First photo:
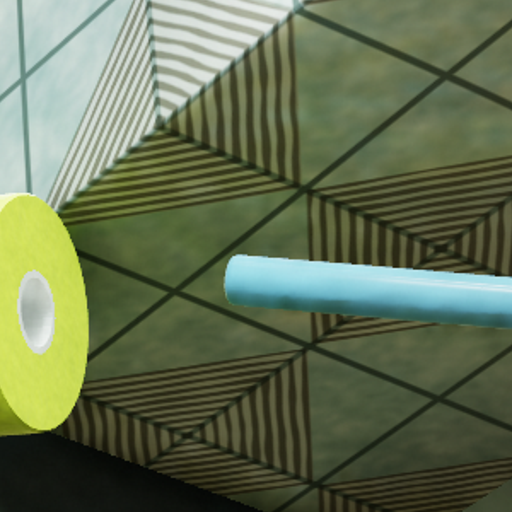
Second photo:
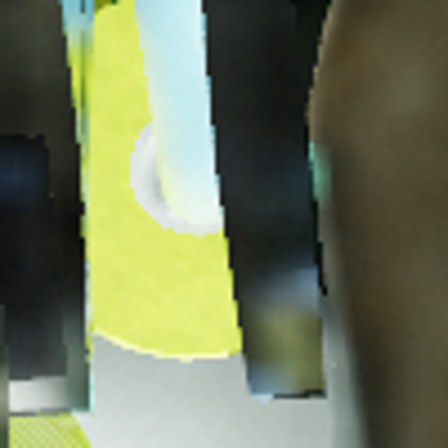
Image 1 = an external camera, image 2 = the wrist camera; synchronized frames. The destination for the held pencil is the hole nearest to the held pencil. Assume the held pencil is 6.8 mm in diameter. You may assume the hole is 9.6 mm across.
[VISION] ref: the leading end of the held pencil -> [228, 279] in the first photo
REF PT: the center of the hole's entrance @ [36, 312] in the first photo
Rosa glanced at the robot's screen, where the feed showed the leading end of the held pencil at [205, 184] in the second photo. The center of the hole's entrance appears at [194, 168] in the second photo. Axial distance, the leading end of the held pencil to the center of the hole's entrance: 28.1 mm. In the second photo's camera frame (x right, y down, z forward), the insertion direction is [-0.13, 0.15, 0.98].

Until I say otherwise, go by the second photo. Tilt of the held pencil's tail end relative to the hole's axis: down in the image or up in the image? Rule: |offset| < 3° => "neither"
Up

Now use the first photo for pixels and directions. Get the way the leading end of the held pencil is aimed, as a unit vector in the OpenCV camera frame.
[-0.94, -0.07, 0.32]

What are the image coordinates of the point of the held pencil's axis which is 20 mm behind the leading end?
[375, 292]

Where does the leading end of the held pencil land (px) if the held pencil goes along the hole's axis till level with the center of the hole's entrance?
[42, 297]

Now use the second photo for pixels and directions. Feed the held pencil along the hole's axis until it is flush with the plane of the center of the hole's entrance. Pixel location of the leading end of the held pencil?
[168, 188]

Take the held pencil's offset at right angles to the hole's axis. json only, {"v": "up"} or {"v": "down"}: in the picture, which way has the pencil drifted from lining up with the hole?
{"v": "down"}

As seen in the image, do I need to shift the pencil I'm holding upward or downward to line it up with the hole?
upward

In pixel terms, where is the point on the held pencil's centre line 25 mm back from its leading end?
[200, 110]

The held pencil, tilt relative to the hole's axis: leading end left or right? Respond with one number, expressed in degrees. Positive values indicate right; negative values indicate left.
7.5

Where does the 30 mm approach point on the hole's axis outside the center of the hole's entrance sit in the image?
[239, 161]
